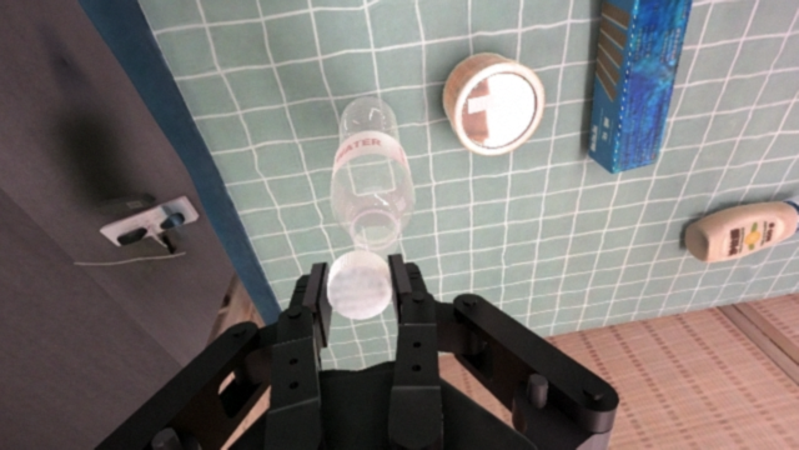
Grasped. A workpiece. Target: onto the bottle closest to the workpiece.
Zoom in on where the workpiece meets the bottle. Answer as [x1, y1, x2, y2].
[270, 170, 440, 340]
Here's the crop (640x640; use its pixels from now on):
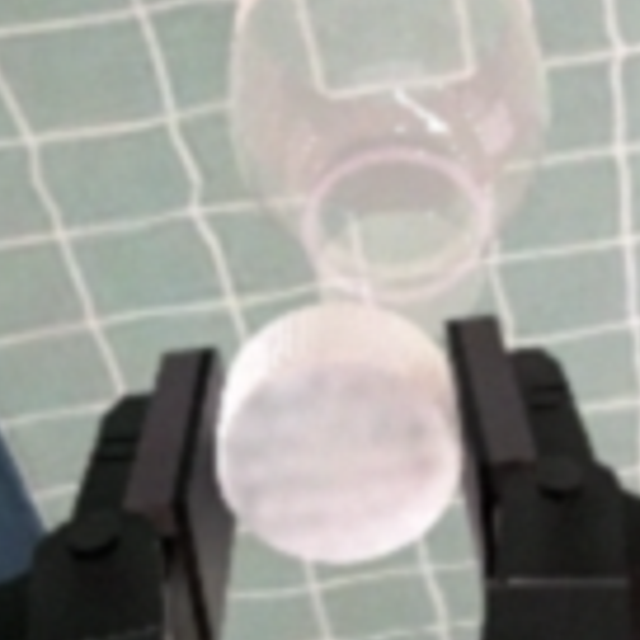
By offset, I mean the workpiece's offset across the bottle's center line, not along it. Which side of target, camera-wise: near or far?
Near.
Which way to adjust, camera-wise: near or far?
Far.
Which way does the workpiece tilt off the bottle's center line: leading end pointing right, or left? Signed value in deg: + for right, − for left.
-0.6
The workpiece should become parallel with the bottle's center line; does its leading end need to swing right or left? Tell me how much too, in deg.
0.6° right
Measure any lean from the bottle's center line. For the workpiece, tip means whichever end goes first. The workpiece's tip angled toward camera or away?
away
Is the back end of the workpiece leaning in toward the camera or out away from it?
toward
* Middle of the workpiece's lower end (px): (340, 407)
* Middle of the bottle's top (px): (400, 279)
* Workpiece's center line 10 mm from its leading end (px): (340, 447)
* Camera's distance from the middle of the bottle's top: 20.6 cm
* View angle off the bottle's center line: 37.9°
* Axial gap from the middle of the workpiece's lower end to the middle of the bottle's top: 34.7 mm
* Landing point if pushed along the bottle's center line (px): (341, 248)
